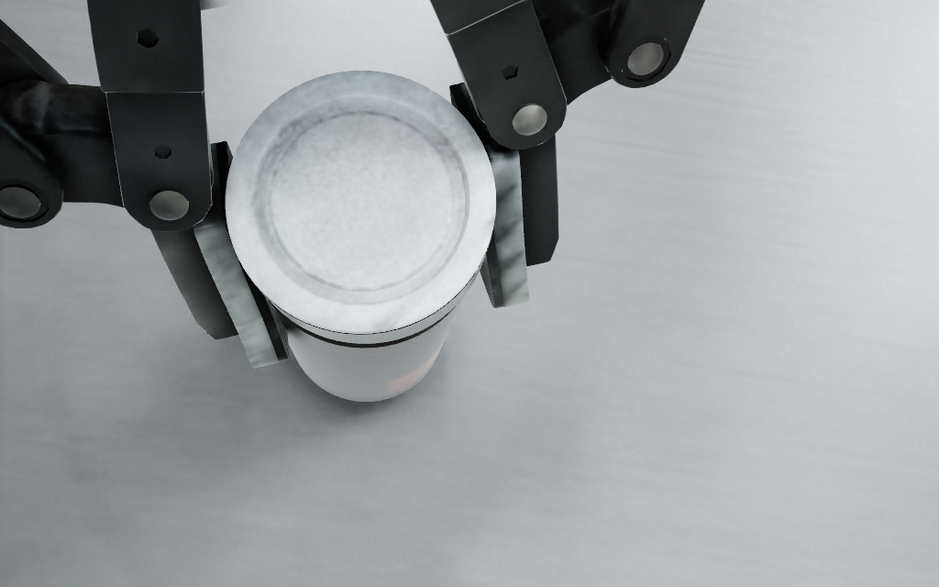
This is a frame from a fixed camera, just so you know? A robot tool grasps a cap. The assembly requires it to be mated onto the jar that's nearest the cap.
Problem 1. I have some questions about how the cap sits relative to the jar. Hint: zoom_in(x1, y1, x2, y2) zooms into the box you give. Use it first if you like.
zoom_in(110, 0, 590, 480)
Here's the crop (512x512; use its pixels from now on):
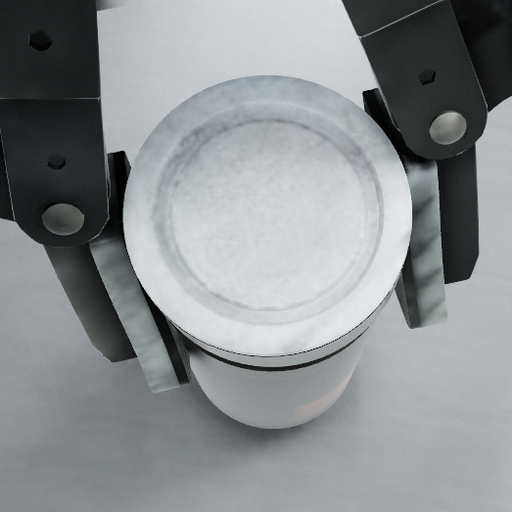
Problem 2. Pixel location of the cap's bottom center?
[273, 234]
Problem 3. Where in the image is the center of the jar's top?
[272, 246]
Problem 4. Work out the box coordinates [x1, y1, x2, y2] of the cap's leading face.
[139, 107, 405, 366]
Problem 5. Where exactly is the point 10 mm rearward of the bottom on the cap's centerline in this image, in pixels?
[269, 217]
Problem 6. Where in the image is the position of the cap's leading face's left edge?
[138, 237]
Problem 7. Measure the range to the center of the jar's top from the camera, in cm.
16.2 cm
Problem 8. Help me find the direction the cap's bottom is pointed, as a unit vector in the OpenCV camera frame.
[-0.06, 0.17, 0.98]
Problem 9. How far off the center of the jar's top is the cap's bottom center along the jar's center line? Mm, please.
8 mm
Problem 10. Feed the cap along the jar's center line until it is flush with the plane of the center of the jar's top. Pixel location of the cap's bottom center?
[273, 249]
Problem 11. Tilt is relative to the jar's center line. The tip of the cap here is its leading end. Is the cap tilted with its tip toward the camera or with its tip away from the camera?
It's tilted 2.8° with its tip away from the camera.
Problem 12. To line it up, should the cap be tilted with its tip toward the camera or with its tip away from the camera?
Tilt it 2.8° with its tip toward the camera.
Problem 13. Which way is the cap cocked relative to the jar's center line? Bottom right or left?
right
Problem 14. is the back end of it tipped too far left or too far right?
left
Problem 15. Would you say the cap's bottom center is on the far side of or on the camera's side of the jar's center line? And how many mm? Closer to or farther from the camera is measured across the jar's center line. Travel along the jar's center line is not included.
0 mm
